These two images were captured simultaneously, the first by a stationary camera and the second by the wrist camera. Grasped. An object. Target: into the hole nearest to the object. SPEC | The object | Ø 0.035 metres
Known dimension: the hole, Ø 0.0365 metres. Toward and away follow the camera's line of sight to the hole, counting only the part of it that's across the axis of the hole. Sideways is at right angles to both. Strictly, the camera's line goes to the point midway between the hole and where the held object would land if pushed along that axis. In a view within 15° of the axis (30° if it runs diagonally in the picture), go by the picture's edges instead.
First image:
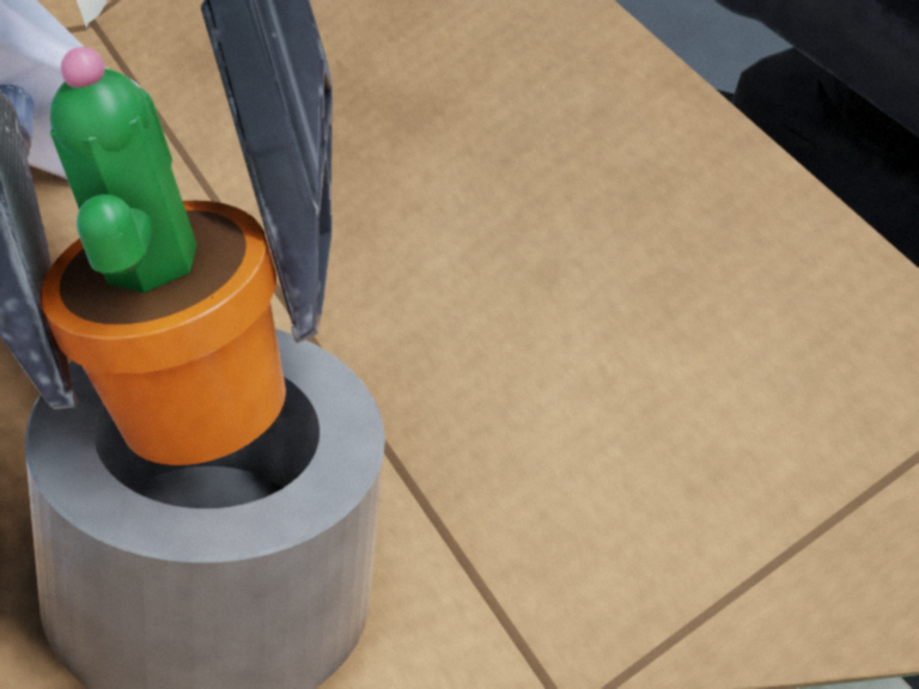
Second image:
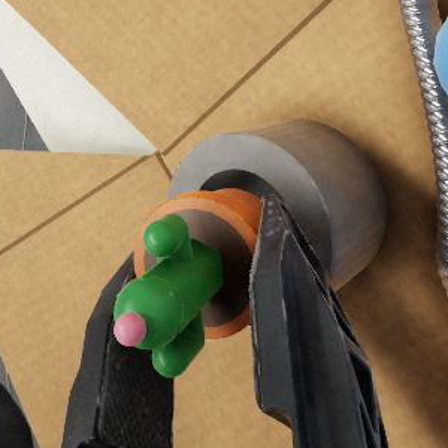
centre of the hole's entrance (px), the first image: (207, 428)
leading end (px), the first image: (204, 409)
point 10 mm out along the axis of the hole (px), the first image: (207, 382)
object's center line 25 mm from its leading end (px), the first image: (160, 286)
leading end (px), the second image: (234, 234)
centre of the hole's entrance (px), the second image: (240, 230)
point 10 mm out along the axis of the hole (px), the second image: (221, 239)
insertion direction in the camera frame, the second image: [0.63, -0.09, 0.77]
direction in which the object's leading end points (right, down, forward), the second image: [0.40, -0.07, 0.91]
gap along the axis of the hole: 4 mm
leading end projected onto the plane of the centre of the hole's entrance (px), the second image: (242, 230)
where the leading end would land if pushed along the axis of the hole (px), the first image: (204, 428)
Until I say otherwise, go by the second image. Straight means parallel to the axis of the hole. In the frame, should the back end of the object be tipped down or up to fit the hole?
up
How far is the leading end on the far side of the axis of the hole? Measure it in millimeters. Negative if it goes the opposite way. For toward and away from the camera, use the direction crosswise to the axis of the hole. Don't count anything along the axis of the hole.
-1
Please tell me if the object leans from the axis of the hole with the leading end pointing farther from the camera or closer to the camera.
farther
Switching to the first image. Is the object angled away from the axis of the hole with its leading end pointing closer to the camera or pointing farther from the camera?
closer
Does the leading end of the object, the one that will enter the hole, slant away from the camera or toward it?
toward
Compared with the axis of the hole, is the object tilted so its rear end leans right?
no
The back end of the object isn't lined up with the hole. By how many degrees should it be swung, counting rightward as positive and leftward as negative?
+15°
